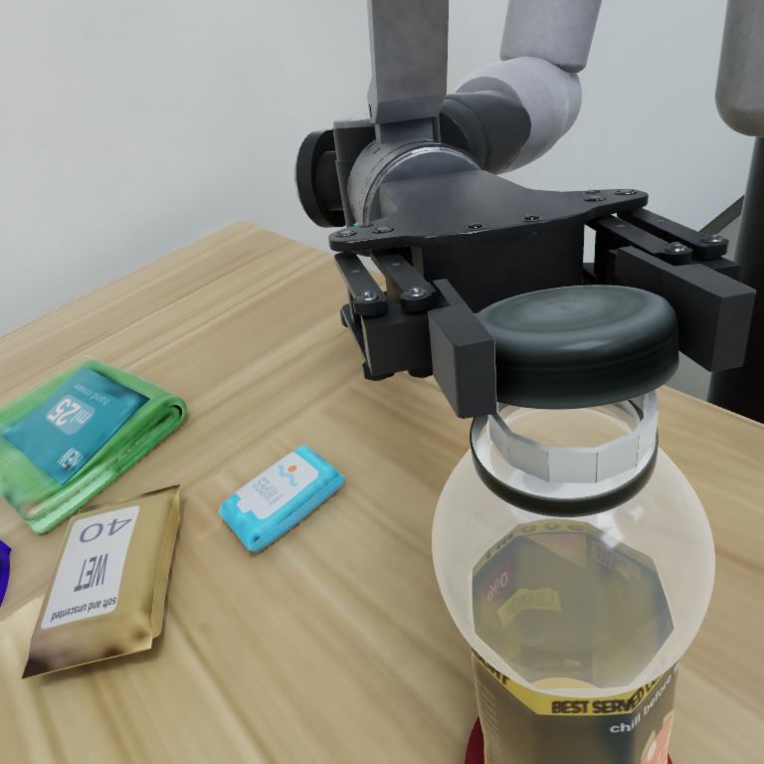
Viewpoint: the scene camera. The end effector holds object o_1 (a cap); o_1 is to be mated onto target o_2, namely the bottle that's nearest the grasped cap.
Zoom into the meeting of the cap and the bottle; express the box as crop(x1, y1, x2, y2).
crop(400, 190, 730, 520)
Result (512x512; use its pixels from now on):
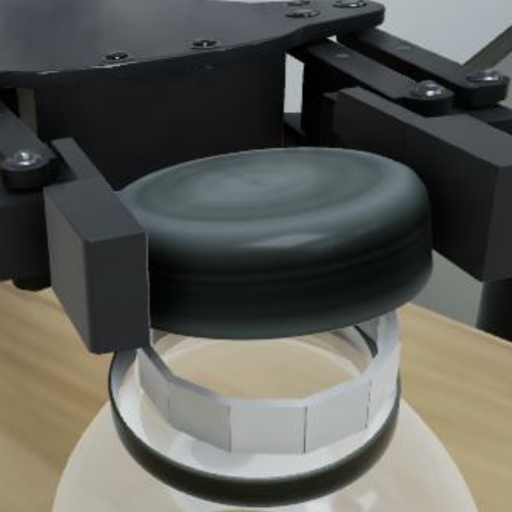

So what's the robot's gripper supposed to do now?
Swing the cap's top 3.5 degrees right and 16.5 degrees to the near side, pivoting on its lower end. Move the cap 1 mm to the far side. Then slide it straight on.

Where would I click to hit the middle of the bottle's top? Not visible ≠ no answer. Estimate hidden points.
(261, 318)

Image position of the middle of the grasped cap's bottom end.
(260, 275)

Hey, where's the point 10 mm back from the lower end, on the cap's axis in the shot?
(255, 204)

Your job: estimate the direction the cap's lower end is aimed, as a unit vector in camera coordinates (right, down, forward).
[0.18, 0.92, 0.35]

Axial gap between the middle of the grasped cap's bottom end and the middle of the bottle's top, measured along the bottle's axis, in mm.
8 mm

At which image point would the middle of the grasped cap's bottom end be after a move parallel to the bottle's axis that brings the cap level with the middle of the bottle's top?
(260, 320)

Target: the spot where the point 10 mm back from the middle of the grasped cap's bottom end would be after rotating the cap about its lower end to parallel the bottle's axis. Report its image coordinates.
(260, 214)

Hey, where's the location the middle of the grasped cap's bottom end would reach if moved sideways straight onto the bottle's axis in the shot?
(261, 273)
